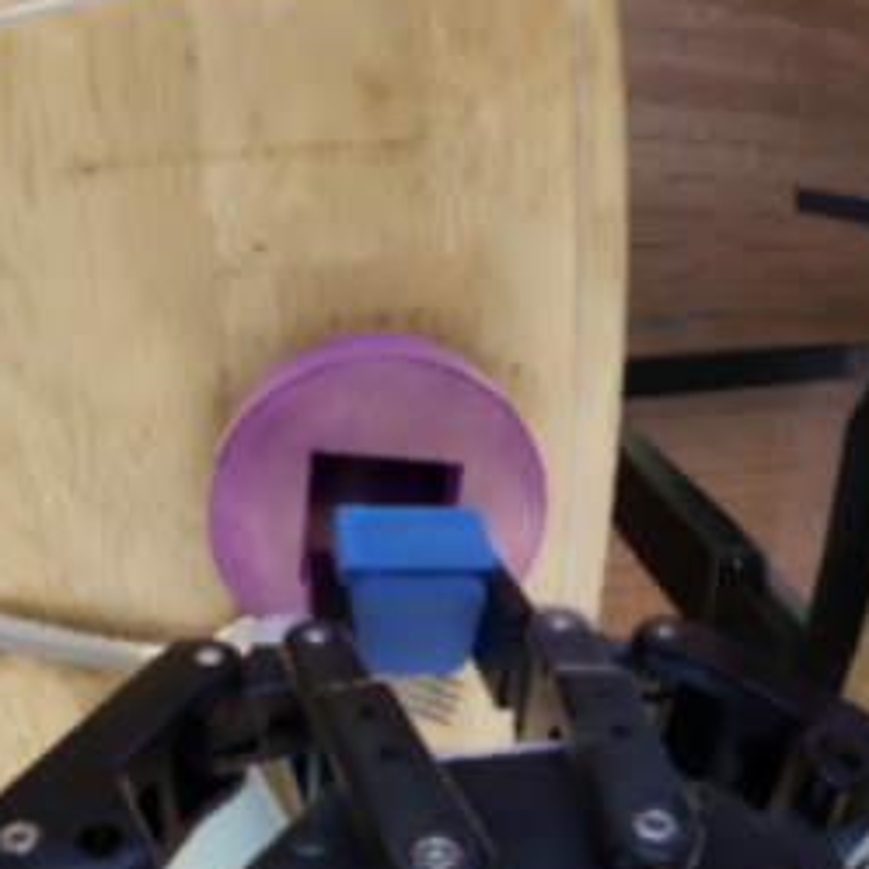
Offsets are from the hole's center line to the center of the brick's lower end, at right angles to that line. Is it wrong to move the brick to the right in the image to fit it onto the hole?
Yes
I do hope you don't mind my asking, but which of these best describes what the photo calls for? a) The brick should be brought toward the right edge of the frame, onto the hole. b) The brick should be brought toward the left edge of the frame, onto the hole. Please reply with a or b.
b
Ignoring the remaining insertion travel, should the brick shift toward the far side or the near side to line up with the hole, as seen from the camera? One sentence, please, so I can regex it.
It should shift toward the near side.
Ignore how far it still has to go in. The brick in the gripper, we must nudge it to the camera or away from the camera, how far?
To the camera, 4 mm.
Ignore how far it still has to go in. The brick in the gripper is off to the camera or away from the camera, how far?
Away from the camera, 4 mm.
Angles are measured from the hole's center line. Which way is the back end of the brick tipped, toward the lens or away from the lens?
Away from the lens
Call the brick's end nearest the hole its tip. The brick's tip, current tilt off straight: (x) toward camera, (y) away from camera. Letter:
x
